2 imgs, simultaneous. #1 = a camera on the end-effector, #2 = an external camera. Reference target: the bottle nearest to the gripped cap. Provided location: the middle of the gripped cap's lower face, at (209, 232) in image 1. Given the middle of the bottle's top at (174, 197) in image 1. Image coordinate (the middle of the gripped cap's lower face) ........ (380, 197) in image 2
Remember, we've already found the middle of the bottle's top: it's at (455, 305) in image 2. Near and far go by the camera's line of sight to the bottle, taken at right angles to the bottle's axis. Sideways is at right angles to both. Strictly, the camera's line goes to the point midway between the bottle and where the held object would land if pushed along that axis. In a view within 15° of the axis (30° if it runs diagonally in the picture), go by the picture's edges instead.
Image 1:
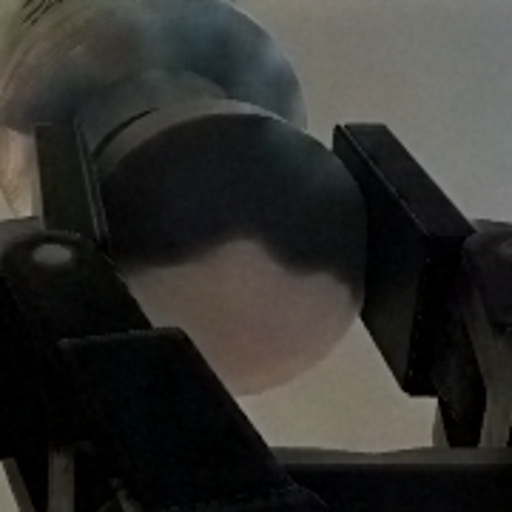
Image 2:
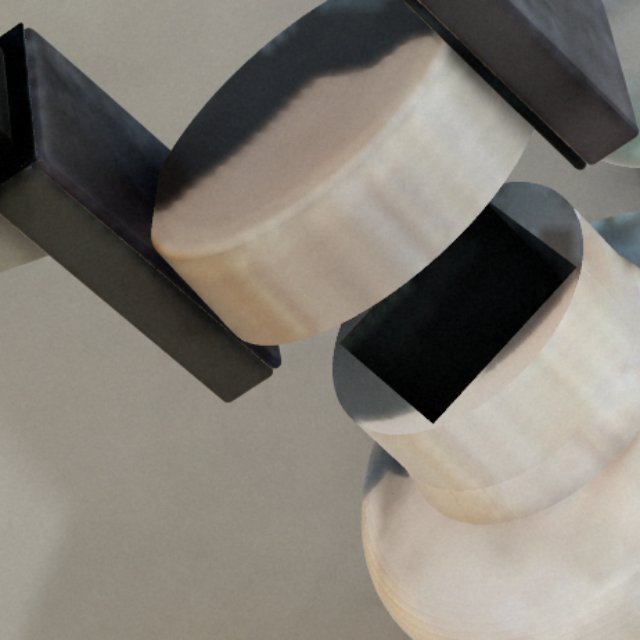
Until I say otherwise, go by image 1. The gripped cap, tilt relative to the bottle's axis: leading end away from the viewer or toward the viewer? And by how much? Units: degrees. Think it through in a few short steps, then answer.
Leading end at (209, 232)
10 mm back along its center line: (224, 252)
If it were straight, that would be at (224, 266)
The difference has a component of 12.4 px toward the viewer
At about 6.53 px/mm, that's 12.4 / 6.53 = 1.9 mm
Its tail end leans asin(1.9 / 10) = 11° that way, so its leading end points away from the viewer
Answer: away, 11°

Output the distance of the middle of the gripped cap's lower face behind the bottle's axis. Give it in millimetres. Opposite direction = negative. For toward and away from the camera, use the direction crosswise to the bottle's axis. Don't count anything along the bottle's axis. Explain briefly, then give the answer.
Image 1: leading end at (209, 232), bottle at (174, 197)
Image 2: leading end at (380, 197), bottle at (455, 305)
Let g be the gap along the axis, d the offset away from image 1's camera, and s the offset to the right in image 1
s ≈ 2.4 mm
In image 1 it looks 6.6 mm out along the axis: 0.45 g + 0.89 d - 0.01 s = 6.6
In image 2 it looks 12.7 mm out along the axis: 0.81 g - 0.59 d + 0.04 s = 12.7
Solving: g = 15.3 mm, d = -0.3 mm
Answer: -0.3

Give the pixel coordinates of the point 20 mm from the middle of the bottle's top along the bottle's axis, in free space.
(201, 257)

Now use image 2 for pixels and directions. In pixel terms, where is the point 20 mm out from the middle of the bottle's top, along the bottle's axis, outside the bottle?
(337, 188)

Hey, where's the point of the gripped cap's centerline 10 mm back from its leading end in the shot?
(317, 125)

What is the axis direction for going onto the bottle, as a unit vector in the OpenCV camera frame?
[0.55, 0.56, 0.63]

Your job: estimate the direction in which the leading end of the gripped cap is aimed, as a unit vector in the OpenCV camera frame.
[0.58, 0.67, 0.46]

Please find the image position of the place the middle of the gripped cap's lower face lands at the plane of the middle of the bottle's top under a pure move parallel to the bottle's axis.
(470, 286)

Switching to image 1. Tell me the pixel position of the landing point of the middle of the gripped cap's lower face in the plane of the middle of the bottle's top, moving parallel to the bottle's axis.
(188, 188)

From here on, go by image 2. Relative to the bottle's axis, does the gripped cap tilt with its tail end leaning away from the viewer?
yes
